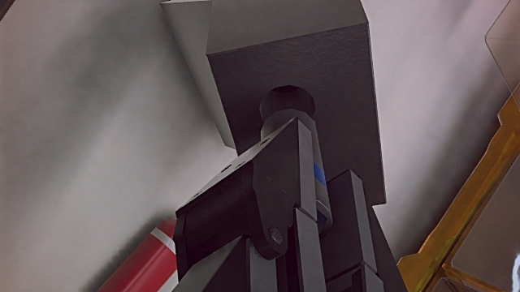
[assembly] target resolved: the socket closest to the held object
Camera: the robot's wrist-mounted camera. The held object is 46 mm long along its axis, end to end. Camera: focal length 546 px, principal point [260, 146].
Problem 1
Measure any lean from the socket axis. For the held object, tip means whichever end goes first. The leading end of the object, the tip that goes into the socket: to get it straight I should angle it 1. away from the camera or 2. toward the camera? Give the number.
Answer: 2
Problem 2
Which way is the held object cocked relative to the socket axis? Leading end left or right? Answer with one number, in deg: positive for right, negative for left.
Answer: -0.3
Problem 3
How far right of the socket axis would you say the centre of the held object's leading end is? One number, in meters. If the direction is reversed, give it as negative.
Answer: 0.000
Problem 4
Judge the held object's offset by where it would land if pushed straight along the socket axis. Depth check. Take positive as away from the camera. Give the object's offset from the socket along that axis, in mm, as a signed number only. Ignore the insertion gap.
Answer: +1
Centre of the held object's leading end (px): [288, 132]
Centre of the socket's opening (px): [287, 108]
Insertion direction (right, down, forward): [-0.02, -0.62, 0.78]
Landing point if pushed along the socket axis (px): [286, 110]
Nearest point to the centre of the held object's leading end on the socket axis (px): [289, 129]
